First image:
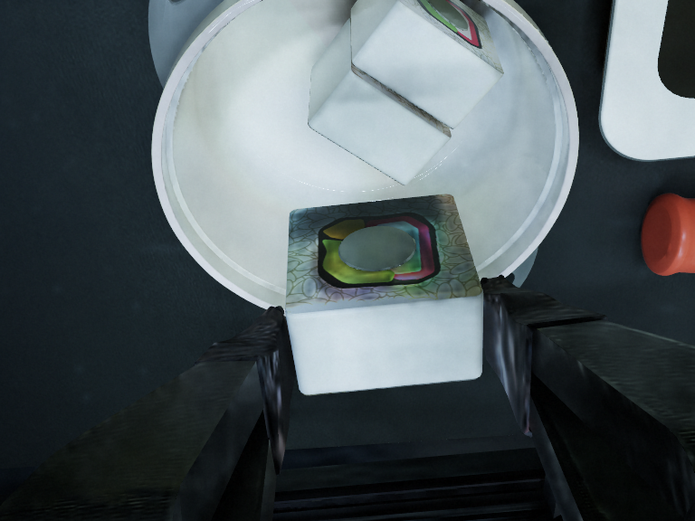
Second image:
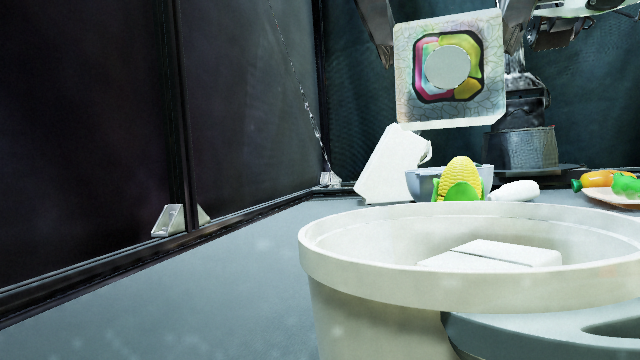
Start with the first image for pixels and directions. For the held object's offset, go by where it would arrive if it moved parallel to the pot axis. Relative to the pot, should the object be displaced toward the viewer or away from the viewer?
Away from the viewer
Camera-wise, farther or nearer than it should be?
Nearer
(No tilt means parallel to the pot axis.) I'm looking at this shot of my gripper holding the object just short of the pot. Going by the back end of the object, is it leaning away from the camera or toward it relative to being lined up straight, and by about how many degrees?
Toward the camera, 4.5°
